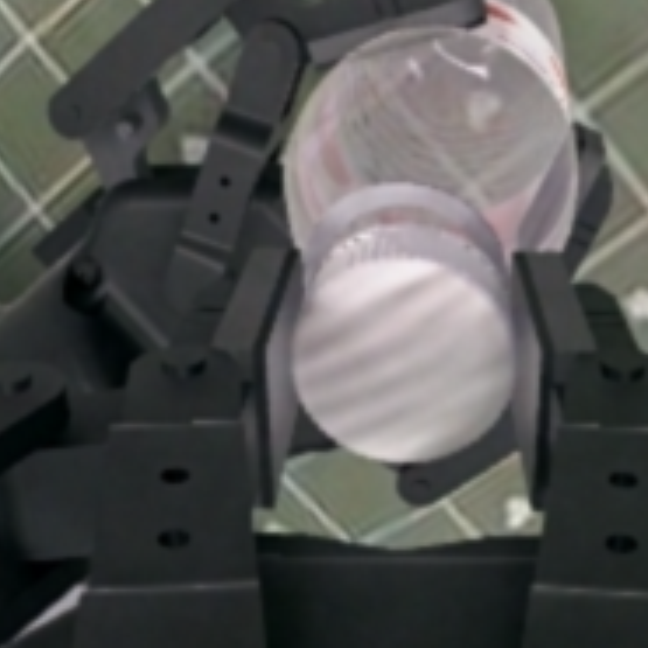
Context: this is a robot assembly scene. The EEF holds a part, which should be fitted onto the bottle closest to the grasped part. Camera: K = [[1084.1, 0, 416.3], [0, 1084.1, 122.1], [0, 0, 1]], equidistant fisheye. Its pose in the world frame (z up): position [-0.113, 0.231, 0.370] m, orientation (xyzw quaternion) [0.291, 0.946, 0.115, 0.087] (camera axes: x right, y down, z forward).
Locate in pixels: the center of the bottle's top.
[404, 280]
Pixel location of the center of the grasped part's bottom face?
[406, 322]
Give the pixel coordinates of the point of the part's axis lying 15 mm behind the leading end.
[404, 362]
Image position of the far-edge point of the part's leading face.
[383, 414]
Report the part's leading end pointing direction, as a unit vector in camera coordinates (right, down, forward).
[0.01, -0.19, 0.98]
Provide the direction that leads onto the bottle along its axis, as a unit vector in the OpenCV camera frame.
[0.10, -0.27, 0.96]
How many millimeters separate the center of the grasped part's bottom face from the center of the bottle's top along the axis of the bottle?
14.9 mm
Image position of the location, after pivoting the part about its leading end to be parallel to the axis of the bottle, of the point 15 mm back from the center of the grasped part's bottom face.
[394, 370]
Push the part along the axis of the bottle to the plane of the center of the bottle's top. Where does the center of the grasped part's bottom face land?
[416, 282]
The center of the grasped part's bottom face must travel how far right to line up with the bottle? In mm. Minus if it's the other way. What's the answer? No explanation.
-1.9
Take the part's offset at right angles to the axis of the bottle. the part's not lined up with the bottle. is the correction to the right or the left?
to the left
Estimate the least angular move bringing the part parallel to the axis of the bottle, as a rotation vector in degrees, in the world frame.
[-1, 7, 0]
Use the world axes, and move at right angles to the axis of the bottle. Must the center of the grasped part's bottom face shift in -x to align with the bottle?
no
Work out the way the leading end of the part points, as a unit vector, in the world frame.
[0.12, 0.02, -0.99]
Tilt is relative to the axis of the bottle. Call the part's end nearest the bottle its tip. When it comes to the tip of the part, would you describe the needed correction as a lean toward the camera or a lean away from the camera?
Toward
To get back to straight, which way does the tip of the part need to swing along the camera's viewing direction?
Toward the camera
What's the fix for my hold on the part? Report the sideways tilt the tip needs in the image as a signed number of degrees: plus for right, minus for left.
4.0°
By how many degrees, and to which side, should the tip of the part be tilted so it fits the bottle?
4.0° to the right
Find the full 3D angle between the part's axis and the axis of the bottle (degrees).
7.1°
